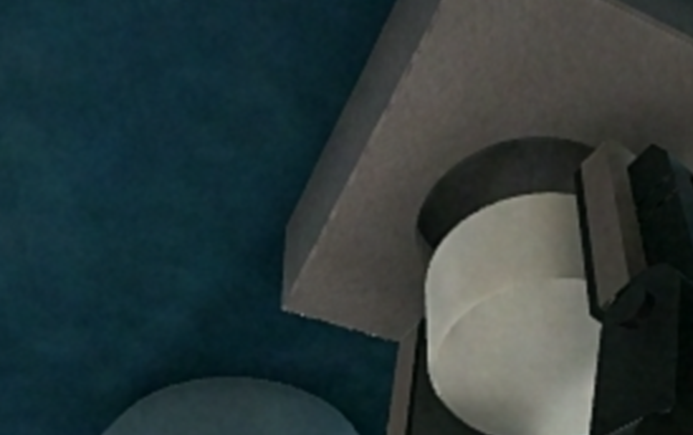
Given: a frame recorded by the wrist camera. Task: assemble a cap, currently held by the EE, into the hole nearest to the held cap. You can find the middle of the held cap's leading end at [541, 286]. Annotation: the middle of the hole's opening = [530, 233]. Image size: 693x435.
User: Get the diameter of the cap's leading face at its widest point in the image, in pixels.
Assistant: 231 px
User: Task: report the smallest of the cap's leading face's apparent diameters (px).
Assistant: 171 px
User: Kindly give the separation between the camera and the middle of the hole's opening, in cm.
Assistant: 16.6 cm
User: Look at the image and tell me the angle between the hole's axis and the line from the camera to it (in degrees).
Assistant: 39.5 deg
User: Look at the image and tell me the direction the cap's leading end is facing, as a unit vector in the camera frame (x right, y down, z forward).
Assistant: [-0.09, -0.69, 0.72]
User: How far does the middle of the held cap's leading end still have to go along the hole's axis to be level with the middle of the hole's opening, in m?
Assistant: 0.0159 m
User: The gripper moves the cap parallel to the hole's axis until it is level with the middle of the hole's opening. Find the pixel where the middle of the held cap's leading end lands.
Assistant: [527, 224]
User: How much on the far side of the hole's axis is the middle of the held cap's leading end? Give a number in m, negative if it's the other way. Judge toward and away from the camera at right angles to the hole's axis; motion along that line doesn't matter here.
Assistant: -0.0022
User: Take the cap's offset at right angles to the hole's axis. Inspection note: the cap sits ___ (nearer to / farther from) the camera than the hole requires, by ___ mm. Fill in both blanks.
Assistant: Nearer to, 2.2 mm
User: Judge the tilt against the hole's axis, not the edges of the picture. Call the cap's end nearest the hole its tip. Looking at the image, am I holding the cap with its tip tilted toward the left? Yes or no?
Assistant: No
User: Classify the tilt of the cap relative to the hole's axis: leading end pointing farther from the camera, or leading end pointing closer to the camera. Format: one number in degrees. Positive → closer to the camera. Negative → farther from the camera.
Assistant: -0.7
